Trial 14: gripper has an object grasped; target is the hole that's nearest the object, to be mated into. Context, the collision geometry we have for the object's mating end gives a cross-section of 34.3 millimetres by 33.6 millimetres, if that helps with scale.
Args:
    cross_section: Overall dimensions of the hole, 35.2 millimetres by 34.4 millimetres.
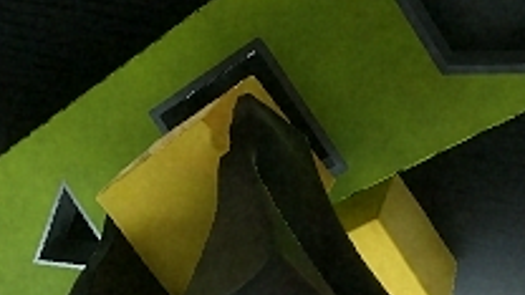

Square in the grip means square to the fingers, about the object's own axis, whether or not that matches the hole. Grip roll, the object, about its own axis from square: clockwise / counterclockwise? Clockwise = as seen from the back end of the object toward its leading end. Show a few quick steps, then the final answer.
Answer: Across its leading end, its midline runs from (203, 107) to (281, 211)
Square in the fingers, that would run from (202, 108) to (283, 210)
So it's rolled about 2° clockwise
So: Clockwise
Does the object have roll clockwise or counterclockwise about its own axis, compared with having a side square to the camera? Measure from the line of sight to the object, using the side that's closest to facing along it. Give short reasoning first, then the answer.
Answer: Across its leading end, its midline runs from (203, 107) to (281, 211)
Square to the camera, that would run from (190, 120) to (295, 199)
So it's rolled about 18° clockwise
So: Clockwise
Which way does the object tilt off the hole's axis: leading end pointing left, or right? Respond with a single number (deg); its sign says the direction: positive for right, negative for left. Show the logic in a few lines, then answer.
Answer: Leading end at (243, 159)
30 mm back along its center line: (202, 213)
If it were straight, that would be at (193, 208)
The difference has a component of 9.2 px right
At about 4.35 px/mm, that's 9.2 / 4.35 = 2.1 mm
Its back end leans asin(2.1 / 30) = 4° that way, so its leading end points left
So: -4
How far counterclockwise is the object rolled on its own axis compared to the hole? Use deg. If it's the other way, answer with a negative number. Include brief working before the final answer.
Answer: Across its leading end, its midline runs from (203, 107) to (281, 211)
Matched to the hole, that would run from (205, 106) to (279, 212)
So it's rolled about 2° counterclockwise
So: 2
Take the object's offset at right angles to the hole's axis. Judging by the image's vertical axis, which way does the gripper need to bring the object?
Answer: Up
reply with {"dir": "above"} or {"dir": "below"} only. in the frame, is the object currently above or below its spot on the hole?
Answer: {"dir": "below"}
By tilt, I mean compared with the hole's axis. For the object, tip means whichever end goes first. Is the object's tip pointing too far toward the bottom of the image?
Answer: No
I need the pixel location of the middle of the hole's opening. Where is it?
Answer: (243, 139)
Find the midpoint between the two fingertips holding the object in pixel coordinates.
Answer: (218, 160)
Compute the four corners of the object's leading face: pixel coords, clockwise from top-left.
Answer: (156, 141), (255, 70), (335, 180), (232, 240)
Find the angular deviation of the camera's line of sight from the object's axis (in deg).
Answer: 28°
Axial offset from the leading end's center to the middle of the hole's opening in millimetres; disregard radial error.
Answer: 3.1 mm
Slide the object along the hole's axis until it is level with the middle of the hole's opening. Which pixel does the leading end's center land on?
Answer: (247, 155)
